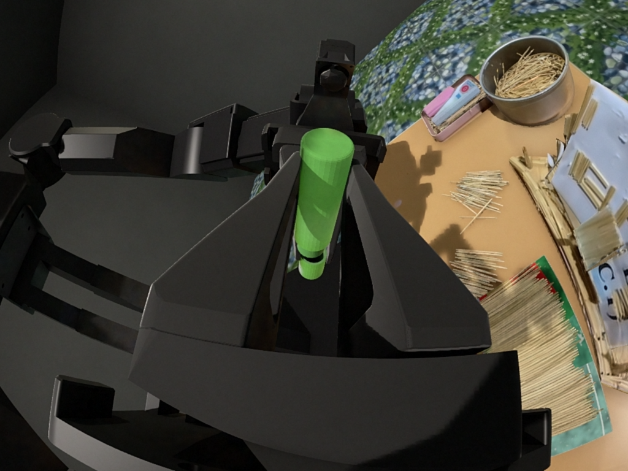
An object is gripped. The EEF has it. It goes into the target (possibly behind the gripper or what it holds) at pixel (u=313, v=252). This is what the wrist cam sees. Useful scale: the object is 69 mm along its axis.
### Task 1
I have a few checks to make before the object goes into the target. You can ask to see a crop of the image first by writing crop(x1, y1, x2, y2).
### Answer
crop(210, 130, 420, 340)
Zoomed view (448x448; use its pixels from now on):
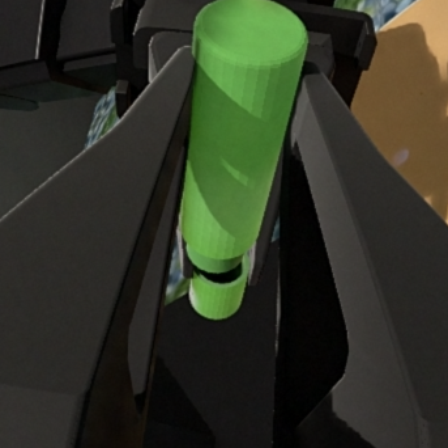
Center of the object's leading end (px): [215, 247]
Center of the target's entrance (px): [221, 262]
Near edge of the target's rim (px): [217, 283]
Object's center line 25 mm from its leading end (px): [225, 187]
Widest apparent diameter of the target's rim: 49 px
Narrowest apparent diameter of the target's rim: 42 px
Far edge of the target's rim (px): [224, 241]
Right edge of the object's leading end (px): [244, 252]
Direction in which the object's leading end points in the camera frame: [-0.10, 0.56, 0.82]
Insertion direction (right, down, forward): [-0.08, 0.56, 0.83]
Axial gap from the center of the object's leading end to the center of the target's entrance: 39.6 mm
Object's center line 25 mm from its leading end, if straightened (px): [224, 187]
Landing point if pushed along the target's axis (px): [206, 314]
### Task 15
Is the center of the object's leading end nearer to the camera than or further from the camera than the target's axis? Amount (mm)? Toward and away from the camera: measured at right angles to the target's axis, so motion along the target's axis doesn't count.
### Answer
19.6 mm nearer
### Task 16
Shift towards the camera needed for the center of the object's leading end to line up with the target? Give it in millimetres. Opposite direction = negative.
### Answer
-19.6
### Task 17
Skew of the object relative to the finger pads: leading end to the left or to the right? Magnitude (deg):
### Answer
0 deg
